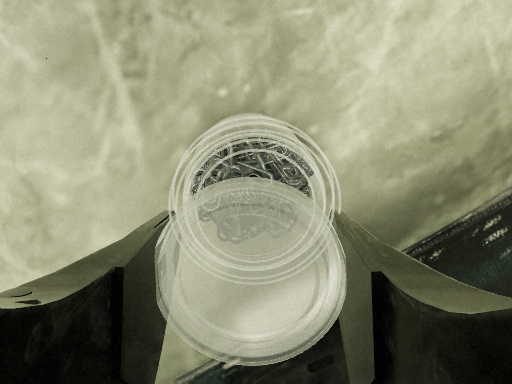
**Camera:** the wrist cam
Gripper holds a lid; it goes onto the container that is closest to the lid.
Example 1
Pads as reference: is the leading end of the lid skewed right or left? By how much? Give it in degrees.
0°
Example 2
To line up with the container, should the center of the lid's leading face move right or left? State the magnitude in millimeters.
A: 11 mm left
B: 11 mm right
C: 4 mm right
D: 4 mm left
C
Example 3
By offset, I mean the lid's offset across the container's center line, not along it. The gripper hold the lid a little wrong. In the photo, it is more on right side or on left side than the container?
Left side
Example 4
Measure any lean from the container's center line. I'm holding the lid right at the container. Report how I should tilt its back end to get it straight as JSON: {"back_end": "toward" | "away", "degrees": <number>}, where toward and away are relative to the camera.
{"back_end": "away", "degrees": 5}
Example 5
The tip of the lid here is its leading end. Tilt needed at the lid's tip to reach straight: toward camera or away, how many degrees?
Toward, 5°
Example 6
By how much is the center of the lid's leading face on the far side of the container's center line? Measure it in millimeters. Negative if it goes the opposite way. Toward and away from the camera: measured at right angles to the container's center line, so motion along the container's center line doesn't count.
+15
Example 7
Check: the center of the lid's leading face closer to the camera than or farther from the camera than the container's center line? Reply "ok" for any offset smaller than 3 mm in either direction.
Farther
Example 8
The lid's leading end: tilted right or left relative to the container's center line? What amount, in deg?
Right, 5°
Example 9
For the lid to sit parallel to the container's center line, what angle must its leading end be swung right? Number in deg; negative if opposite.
-5
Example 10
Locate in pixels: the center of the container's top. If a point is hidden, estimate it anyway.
[255, 209]
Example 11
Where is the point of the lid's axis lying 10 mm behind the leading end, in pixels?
[248, 278]
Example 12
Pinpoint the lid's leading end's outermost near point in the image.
[239, 176]
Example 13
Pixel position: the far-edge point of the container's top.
[263, 272]
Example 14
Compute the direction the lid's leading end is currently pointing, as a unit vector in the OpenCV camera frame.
[0.04, -0.24, 0.97]
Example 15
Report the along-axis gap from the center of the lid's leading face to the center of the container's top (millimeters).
11 mm
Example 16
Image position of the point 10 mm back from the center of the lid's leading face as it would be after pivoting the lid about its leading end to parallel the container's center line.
[252, 280]
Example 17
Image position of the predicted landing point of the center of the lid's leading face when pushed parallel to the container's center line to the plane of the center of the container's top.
[249, 249]
